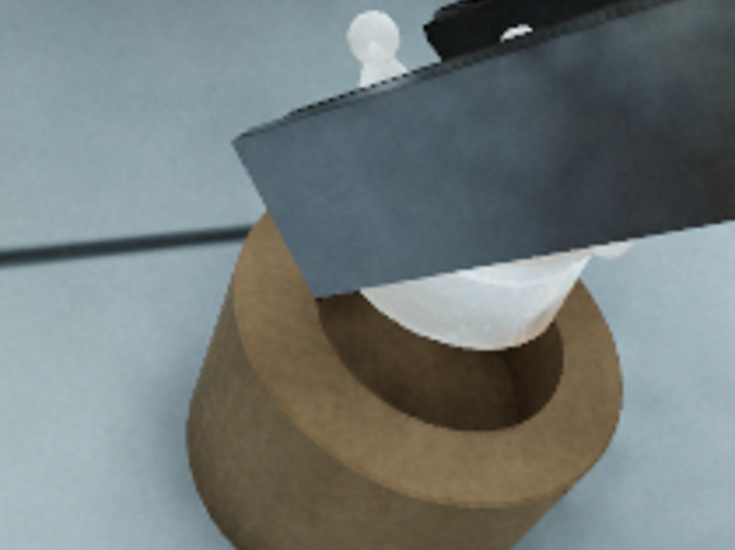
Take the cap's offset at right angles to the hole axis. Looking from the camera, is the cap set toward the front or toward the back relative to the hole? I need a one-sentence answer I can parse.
It is set toward the back.

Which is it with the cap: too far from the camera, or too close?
Too far from the camera, 1.9 mm.

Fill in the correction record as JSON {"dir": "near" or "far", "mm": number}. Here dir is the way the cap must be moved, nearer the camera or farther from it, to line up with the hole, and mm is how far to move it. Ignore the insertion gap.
{"dir": "near", "mm": 1.9}

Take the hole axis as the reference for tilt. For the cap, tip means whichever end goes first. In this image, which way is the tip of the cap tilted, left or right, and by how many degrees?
Right, 5 degrees

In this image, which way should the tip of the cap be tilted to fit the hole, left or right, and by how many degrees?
Left, 5 degrees

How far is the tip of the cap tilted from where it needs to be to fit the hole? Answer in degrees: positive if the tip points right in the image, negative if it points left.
+5°

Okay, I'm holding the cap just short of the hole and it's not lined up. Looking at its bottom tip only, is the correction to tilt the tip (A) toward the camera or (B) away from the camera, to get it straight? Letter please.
B

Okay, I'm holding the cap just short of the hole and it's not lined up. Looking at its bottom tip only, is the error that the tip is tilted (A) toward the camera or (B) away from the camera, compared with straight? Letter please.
A

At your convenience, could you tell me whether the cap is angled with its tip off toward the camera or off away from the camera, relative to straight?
Toward

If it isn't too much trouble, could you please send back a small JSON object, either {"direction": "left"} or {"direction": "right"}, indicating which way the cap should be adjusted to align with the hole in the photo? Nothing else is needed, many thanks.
{"direction": "right"}

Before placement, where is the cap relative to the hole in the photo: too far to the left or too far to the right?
It's too far to the left.

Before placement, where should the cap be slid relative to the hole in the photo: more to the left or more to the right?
It should be slid more to the right.
